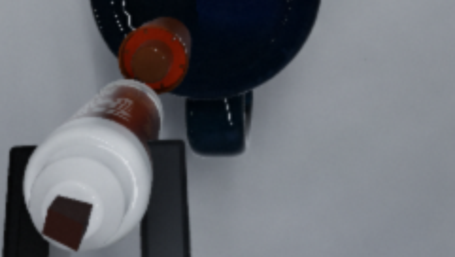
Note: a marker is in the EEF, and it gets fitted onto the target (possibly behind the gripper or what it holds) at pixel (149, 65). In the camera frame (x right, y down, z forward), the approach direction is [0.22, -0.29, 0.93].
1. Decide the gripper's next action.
Swing the marker's tail end 7.6° left and 11.9° toward the bottom of the picture, pivoting on its leading end. Move the marker 2.7 mm right and 8.9 mm toward the top of the picture. Then push it straight on.
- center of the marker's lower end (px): (127, 115)
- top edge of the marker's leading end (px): (127, 79)
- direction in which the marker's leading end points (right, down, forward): [0.09, -0.09, 0.99]
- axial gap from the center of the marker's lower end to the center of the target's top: 15.4 mm
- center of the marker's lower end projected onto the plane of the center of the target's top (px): (138, 97)
